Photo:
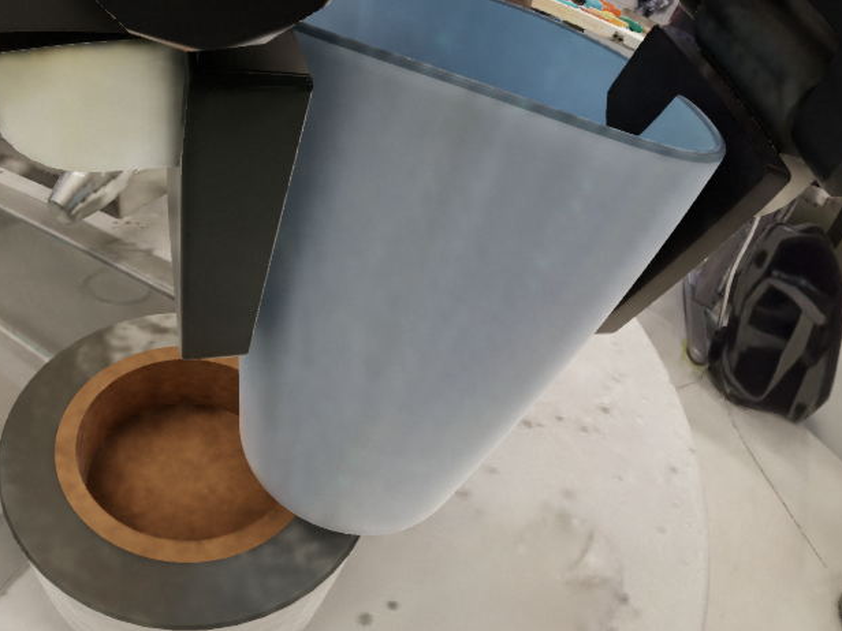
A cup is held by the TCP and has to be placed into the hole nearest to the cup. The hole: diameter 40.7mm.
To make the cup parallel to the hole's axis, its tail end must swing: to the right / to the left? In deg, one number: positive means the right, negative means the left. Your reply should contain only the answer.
0
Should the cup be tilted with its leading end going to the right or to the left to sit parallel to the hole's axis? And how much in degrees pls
0°
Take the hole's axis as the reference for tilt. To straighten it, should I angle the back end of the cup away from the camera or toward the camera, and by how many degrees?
Away from the camera, 2 degrees
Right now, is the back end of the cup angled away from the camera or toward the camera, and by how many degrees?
Toward the camera, 2 degrees
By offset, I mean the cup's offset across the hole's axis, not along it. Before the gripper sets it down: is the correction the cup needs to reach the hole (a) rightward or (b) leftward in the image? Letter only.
b
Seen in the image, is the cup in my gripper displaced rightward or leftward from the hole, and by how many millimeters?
Rightward, 28.2 mm
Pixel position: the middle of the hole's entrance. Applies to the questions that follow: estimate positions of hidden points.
(186, 439)
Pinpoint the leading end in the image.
(352, 434)
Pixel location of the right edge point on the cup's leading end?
(458, 454)
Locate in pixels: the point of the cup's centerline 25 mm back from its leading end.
(392, 328)
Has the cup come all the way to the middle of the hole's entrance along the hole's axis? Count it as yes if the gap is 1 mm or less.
no
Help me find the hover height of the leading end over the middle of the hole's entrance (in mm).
10.4
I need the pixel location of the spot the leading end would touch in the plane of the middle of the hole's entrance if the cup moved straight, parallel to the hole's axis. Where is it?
(339, 468)
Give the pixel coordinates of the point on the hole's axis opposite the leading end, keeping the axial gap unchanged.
(187, 403)
